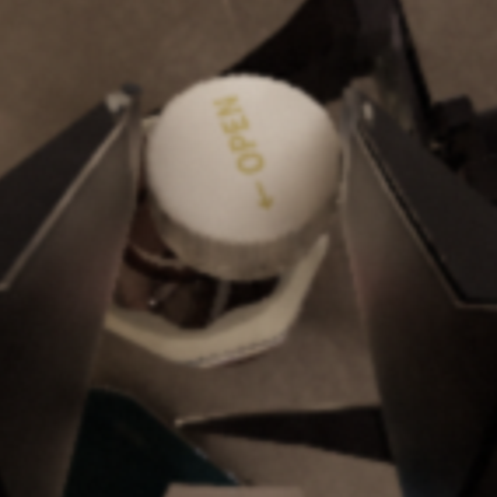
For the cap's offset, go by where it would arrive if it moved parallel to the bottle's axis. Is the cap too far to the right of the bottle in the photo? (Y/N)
Y
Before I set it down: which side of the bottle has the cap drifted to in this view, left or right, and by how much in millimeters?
Right, 13 millimeters
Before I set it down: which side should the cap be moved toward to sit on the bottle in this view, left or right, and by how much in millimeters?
Left, 13 millimeters
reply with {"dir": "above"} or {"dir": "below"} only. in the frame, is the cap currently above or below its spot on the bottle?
{"dir": "below"}
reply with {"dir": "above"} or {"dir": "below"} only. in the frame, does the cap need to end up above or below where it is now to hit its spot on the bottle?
{"dir": "above"}
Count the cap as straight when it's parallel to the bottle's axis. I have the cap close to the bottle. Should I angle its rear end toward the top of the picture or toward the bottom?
Bottom
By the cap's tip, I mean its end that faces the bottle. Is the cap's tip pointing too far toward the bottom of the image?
Yes
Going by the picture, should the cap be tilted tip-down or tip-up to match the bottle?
tip-up
